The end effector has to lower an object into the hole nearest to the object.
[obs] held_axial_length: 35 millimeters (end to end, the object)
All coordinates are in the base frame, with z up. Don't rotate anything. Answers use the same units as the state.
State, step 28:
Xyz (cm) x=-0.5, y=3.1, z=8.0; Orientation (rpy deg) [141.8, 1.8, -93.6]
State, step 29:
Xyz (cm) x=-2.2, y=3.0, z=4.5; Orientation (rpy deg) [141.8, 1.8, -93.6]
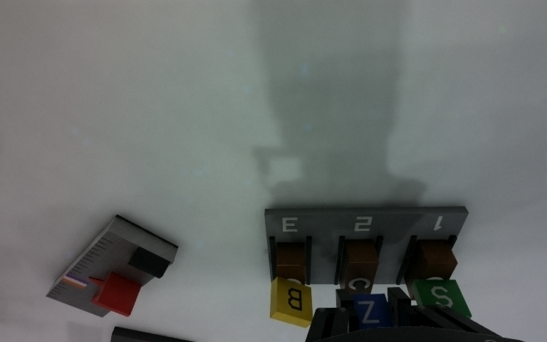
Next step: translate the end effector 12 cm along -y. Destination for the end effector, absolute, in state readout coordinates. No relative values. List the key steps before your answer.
Now at x=-2.2, y=3.0, z=4.5
Move by x=0.0, y=-12.0, z=0.0
x: -2.2 + 0.0 = -2.2
y: 3.0 - 12.0 = -9.0
z: 4.5 + 0.0 = 4.5
=> x=-2.2, y=-9.0, z=4.5
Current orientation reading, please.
[141.8, 1.8, -93.6]
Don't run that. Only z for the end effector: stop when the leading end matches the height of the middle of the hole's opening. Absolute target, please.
x=-2.2, y=3.0, z=4.4
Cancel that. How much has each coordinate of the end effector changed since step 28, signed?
x=-1.7, y=-0.1, z=-3.5
